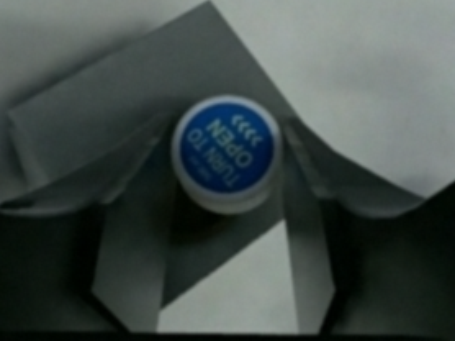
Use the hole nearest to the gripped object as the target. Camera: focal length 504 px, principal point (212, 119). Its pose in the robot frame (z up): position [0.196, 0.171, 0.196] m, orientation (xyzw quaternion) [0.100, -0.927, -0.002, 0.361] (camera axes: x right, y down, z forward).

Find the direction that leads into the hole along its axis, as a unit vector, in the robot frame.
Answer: [-0.60, 0.27, -0.75]
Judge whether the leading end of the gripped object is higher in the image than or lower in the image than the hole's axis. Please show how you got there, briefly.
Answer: Leading end at (229, 161), hole at (185, 180)
Gap along the axis ≈ 18.6 mm
Pushed straight in, it lands at (220, 175)
Its miss has a component of 5.7 px up in the image
Scale that way ≈ 3.04 px/mm
Offset = 5.7 / 3.04 = 1.9 mm
So: Higher
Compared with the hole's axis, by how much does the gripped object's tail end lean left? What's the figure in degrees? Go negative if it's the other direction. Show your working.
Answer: Leading end at (229, 161)
10 mm back along its center line: (227, 152)
If it were straight, that would be at (234, 153)
The difference has a component of 6.9 px left
At about 3.63 px/mm, that's 6.9 / 3.63 = 1.9 mm
Its tail end leans asin(1.9 / 10) = 11° that way, so its leading end points right
So: 11
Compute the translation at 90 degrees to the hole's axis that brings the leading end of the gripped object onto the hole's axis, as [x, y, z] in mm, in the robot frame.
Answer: [9.3, 3.6, -6.2]
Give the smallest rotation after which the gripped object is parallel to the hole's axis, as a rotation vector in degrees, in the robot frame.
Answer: [-1, -11, -3]
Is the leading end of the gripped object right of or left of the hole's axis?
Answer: Right
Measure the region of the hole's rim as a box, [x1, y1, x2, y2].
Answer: [132, 130, 235, 233]
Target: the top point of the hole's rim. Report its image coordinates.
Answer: (185, 130)
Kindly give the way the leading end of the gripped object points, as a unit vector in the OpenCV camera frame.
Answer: [0.07, 0.33, 0.94]
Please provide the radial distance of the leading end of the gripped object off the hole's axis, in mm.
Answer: 11.7
